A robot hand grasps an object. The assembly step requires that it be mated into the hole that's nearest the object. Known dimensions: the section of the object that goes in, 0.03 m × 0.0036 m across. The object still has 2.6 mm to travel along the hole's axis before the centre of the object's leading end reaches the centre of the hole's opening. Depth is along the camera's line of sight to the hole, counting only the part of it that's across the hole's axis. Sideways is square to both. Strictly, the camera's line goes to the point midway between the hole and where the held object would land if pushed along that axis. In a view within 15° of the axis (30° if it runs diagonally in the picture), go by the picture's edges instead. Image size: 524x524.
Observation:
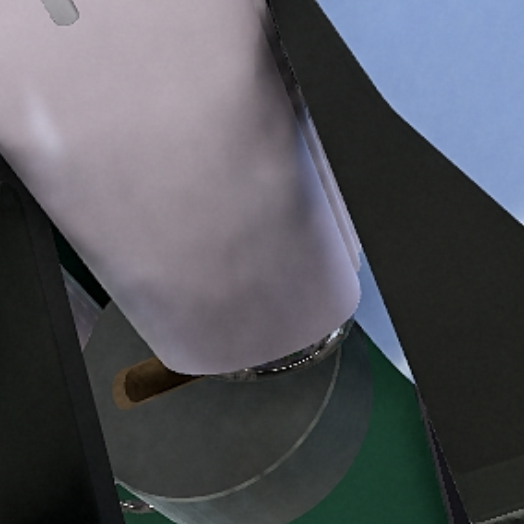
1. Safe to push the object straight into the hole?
No. Swing the object's rear end 5 deg to the left, pivoting on its leading end. Shift the object 10.7 mm to the left and 16.7 mm away from the viewer. Then slide it straight in.

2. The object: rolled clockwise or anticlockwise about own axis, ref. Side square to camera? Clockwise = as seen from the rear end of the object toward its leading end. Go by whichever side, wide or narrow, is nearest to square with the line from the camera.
Clockwise
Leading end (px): [290, 369]
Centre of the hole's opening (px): [204, 357]
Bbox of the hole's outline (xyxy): [122, 309, 288, 406]
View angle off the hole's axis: 34 deg
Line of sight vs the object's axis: 29 deg
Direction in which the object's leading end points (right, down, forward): [0.21, 0.59, 0.78]
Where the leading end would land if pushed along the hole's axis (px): [294, 374]
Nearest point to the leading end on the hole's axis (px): [198, 351]
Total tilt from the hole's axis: 5 deg
